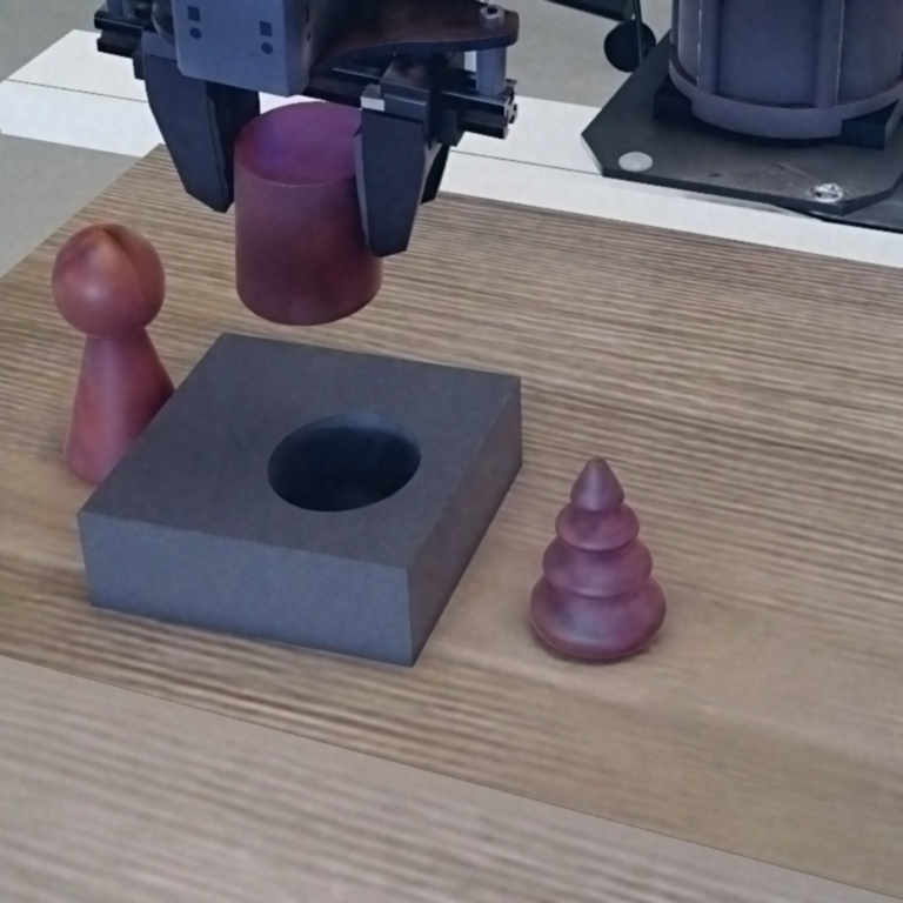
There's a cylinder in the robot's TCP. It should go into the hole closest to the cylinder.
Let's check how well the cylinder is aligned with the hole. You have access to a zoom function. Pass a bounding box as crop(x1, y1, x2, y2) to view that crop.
crop(0, 50, 550, 600)
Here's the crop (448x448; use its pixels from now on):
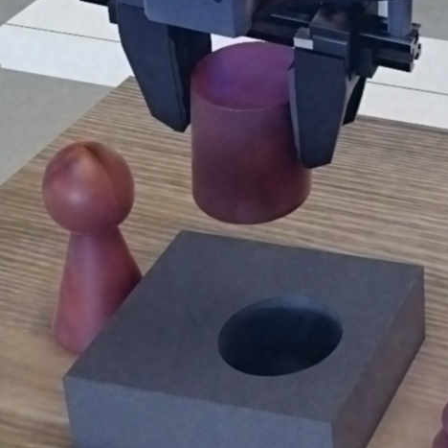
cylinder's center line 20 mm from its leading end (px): (252, 131)
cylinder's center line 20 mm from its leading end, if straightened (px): (247, 129)
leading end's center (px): (252, 188)
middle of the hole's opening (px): (280, 334)
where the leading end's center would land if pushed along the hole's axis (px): (264, 336)
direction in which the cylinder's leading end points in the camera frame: [-0.05, 0.79, 0.60]
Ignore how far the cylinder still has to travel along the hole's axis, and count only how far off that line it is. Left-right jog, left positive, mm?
-5.3 mm
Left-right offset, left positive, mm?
5.3 mm
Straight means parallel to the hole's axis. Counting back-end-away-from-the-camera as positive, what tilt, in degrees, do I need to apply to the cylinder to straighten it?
3 degrees
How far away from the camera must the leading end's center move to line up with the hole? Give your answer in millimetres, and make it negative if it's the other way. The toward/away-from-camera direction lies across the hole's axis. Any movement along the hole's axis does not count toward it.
+0.6
